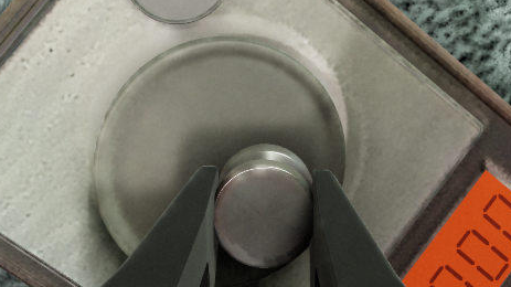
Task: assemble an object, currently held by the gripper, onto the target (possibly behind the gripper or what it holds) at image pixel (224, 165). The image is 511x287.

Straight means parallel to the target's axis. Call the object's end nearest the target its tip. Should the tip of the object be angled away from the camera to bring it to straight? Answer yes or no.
no
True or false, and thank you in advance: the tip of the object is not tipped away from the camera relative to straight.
False
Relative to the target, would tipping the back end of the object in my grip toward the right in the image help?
Yes
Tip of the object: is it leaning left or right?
Right.
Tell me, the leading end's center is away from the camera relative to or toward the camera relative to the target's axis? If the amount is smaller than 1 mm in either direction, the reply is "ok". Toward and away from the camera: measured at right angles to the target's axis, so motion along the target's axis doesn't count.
Away
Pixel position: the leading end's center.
(265, 190)
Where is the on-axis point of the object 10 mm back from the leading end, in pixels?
(263, 215)
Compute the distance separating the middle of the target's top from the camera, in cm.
11.7 cm
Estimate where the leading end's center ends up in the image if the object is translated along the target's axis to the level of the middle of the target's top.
(261, 182)
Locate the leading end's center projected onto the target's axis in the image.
(226, 172)
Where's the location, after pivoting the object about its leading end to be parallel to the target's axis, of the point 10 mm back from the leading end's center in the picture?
(276, 215)
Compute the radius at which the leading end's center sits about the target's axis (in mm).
7.8 mm
